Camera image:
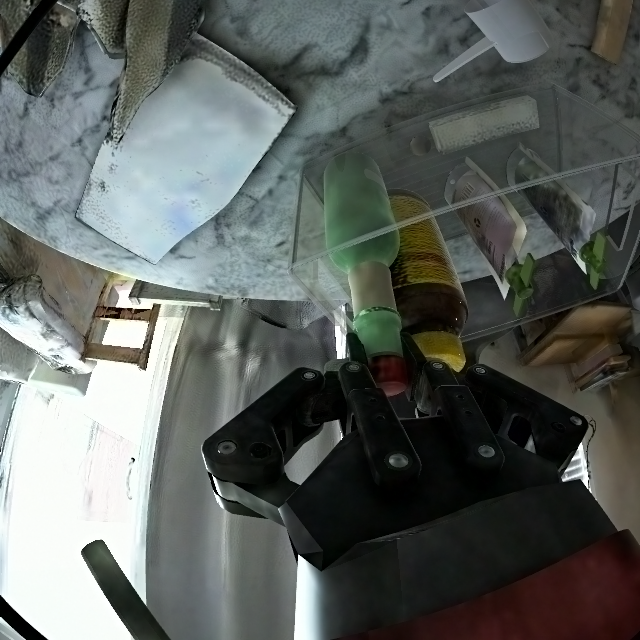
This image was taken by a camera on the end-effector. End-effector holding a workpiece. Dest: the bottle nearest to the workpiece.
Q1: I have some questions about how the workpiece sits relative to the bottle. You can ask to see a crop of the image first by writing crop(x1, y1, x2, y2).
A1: crop(340, 330, 440, 430)
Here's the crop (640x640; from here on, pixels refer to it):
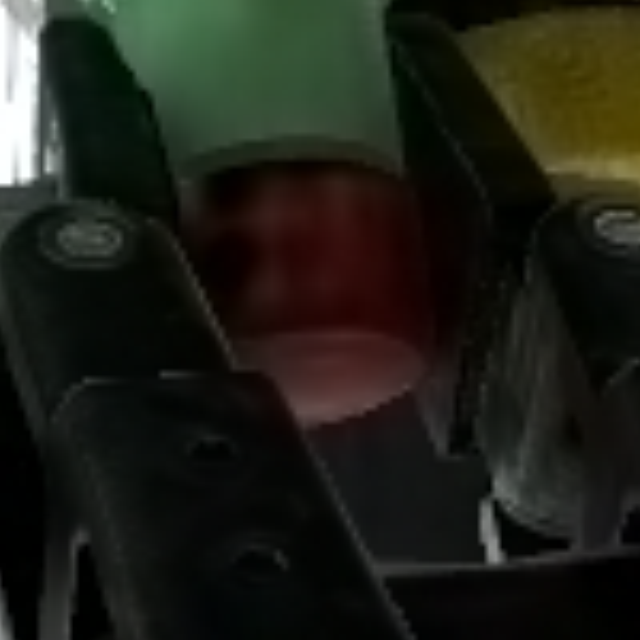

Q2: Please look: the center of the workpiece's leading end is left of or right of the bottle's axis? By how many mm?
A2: 0 mm

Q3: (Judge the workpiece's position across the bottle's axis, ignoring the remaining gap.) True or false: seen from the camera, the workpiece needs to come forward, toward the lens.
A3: True
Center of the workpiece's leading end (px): (268, 225)
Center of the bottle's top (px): (269, 204)
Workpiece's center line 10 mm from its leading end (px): (283, 342)
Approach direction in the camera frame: [-0.01, -0.82, 0.57]
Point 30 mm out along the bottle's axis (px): (311, 576)
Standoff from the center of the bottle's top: 1 mm
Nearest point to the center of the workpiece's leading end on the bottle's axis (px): (270, 211)
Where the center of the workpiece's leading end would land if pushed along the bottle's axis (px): (268, 218)
